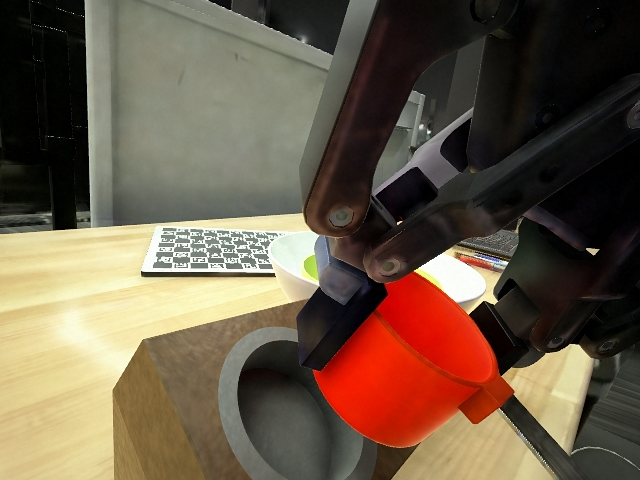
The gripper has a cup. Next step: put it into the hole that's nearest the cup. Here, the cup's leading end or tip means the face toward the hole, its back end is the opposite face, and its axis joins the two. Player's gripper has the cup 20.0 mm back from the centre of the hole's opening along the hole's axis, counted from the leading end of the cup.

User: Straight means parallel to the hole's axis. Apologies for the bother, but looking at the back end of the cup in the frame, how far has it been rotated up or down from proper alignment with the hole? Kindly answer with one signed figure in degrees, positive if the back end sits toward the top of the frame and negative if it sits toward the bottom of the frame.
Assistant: +5°
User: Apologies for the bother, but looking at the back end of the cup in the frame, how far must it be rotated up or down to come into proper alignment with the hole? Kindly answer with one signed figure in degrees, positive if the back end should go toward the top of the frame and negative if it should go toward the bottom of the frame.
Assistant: -5°
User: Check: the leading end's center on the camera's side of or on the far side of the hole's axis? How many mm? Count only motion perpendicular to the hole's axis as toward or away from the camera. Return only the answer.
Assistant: far side, 12.0 mm
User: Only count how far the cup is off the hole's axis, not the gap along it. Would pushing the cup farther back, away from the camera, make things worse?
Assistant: Yes
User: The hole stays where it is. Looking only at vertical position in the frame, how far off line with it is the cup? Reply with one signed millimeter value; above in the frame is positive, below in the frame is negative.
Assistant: -8.0 mm
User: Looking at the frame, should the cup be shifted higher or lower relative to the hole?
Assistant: Higher
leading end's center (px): (367, 379)
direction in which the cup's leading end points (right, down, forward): [-0.50, 0.76, 0.41]
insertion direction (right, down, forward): [-0.56, 0.70, 0.45]
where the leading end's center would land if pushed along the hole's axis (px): (335, 406)
